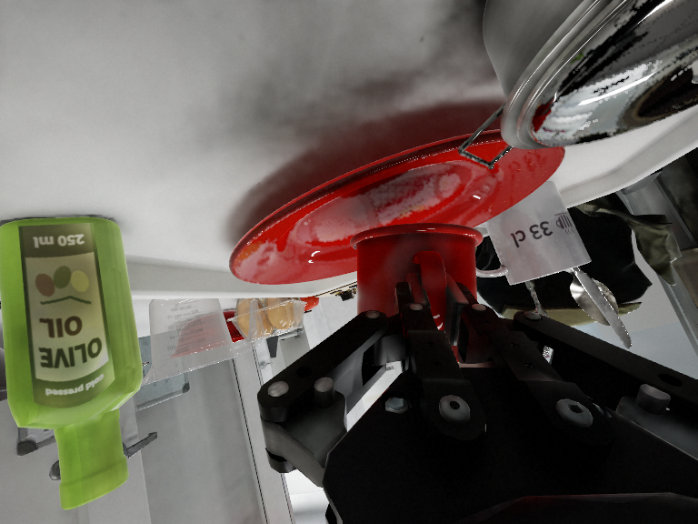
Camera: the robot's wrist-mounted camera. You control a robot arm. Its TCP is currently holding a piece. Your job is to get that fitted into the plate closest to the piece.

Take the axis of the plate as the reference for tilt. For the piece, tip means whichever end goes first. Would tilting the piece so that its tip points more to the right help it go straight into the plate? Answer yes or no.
no

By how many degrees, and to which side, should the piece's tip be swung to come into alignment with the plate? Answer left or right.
18 degrees, left

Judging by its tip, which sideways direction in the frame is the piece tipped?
Right

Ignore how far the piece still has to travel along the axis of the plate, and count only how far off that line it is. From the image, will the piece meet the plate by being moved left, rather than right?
Yes

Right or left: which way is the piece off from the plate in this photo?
It's off to the right.

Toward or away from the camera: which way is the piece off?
Toward the camera
